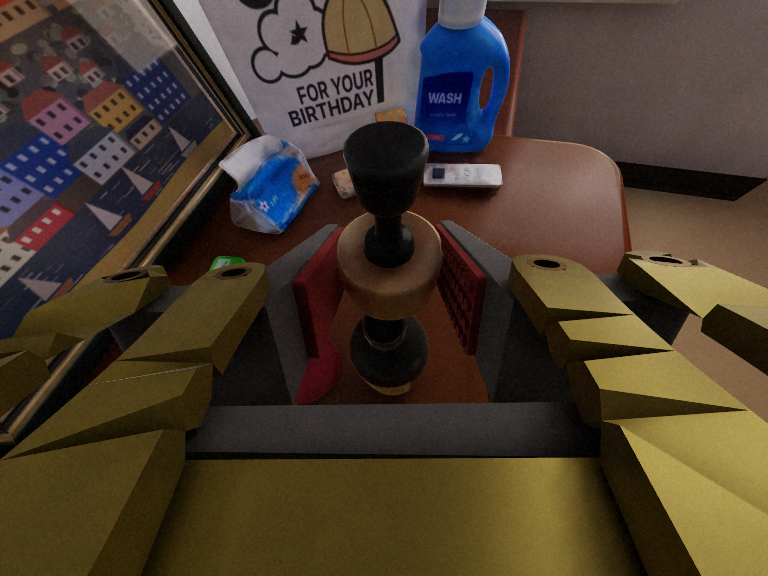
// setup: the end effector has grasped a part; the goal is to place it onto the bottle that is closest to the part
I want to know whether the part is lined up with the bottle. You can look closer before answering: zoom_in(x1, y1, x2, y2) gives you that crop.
zoom_in(210, 80, 560, 430)
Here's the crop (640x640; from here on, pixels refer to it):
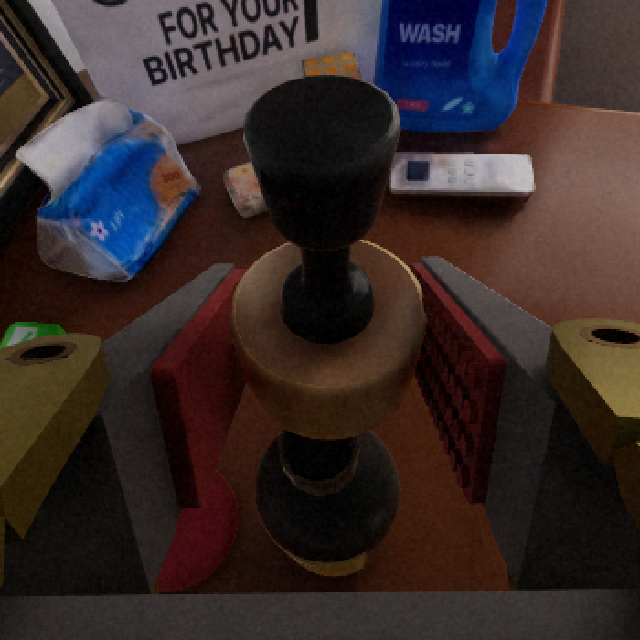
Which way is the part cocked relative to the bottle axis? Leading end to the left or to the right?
left
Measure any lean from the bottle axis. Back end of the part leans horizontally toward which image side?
Right
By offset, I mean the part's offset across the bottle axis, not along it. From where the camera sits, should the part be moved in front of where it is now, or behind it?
behind
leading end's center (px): [329, 365]
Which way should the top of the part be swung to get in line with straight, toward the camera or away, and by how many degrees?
Toward the camera, 2.4°
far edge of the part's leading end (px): [317, 301]
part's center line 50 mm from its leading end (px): [323, 173]
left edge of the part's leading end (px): [247, 377]
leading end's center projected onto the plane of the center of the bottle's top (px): [339, 464]
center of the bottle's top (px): [317, 444]
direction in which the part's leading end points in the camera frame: [0.04, 0.48, 0.87]
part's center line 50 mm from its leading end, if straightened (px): [311, 185]
